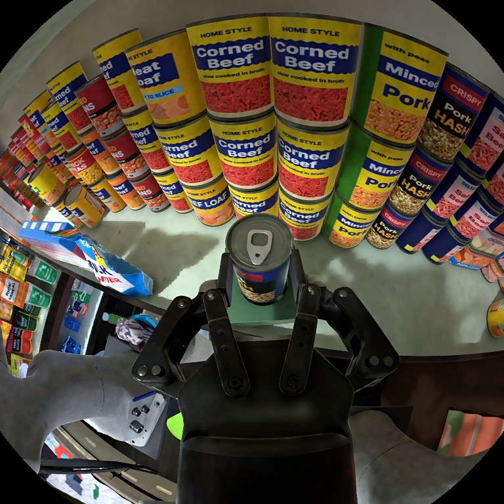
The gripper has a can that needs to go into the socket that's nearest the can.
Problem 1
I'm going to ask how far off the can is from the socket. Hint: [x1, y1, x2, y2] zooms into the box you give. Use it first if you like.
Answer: [220, 220, 330, 330]
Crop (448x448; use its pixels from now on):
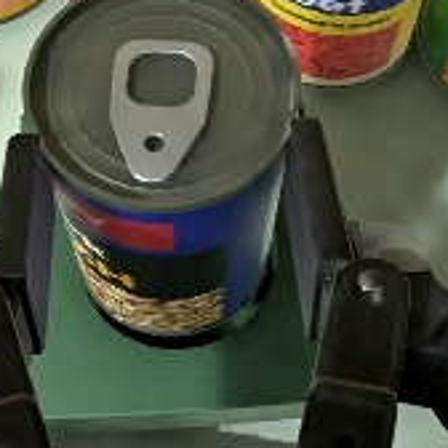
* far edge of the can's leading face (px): (152, 159)
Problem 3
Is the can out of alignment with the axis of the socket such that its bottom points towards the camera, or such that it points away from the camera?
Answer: towards
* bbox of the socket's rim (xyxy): [78, 160, 277, 349]
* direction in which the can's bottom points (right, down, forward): [0.07, 0.49, 0.87]
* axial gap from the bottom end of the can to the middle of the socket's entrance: 7.3 mm
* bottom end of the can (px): (173, 243)
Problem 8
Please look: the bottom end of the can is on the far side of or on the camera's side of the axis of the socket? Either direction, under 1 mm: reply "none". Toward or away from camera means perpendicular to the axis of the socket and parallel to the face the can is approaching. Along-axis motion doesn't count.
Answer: none
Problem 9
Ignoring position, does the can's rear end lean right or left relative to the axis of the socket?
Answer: right
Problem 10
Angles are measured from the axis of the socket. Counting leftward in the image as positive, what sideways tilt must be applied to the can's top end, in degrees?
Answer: 4°
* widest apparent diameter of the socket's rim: 199 px
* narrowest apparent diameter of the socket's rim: 187 px
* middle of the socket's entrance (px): (177, 251)
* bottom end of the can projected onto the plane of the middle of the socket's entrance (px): (175, 251)
